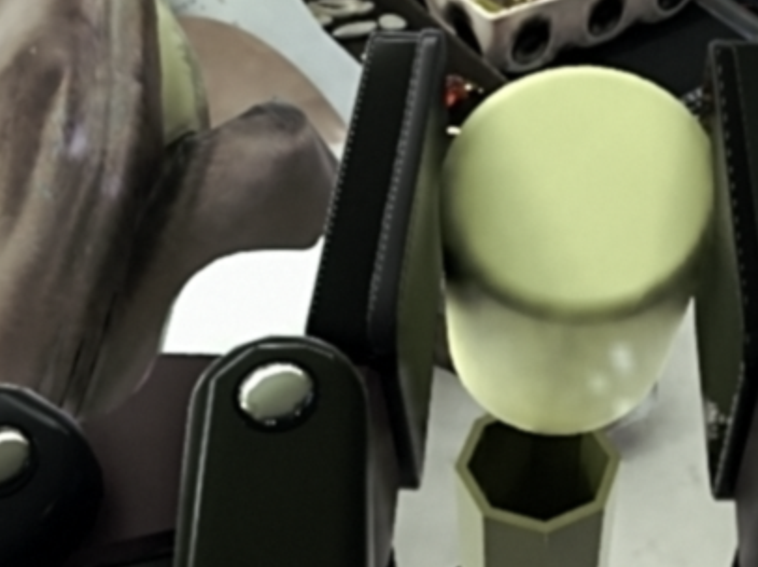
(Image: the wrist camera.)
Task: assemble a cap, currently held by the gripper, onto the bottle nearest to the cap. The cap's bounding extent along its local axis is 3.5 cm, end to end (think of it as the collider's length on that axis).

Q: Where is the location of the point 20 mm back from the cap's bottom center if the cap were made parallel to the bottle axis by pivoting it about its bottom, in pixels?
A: (567, 196)
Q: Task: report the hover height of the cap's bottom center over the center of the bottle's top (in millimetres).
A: 22
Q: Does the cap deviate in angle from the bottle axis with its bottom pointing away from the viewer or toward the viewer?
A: away
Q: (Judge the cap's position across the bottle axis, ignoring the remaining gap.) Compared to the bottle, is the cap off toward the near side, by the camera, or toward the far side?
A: Toward the far side, 2 mm.
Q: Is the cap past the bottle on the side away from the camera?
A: Yes
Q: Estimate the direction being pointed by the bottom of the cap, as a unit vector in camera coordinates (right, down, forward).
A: [-0.05, 0.42, 0.90]
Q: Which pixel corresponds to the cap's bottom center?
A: (560, 330)
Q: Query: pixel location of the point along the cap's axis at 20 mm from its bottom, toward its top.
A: (566, 257)
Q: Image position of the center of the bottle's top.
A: (539, 462)
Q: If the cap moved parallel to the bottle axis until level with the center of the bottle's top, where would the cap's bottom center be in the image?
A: (554, 449)
